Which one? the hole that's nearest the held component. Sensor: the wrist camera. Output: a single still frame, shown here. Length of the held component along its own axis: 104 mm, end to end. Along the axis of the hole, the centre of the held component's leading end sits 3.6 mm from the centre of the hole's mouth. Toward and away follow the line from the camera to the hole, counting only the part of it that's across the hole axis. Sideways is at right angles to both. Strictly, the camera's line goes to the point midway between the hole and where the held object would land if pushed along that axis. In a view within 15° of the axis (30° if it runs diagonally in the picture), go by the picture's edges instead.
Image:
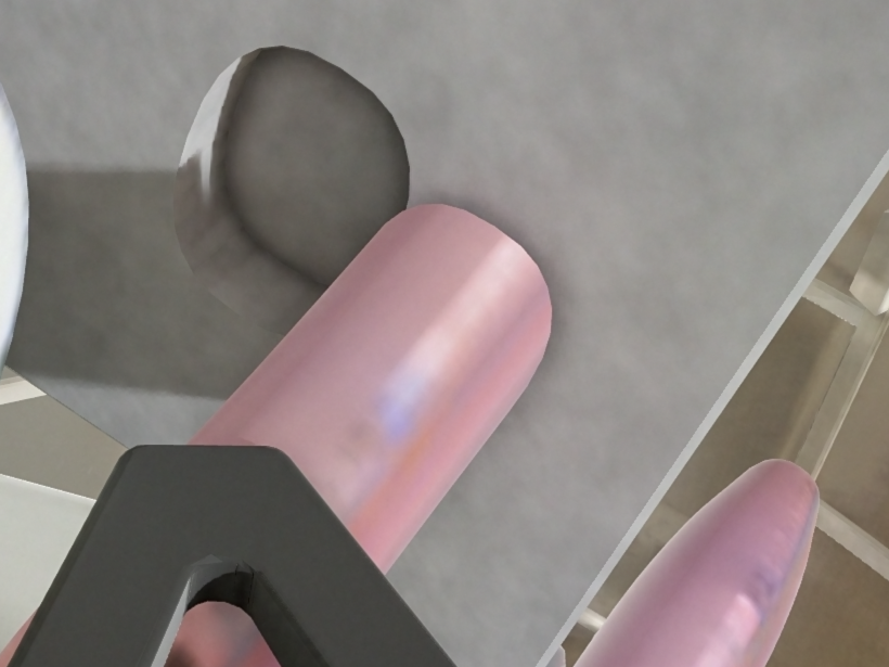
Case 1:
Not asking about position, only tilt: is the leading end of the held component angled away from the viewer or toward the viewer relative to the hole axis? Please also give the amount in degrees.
5 deg toward
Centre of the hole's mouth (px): (284, 199)
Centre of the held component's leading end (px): (439, 327)
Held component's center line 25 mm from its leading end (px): (323, 467)
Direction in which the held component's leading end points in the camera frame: [0.56, -0.54, 0.63]
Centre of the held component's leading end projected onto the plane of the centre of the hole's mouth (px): (453, 311)
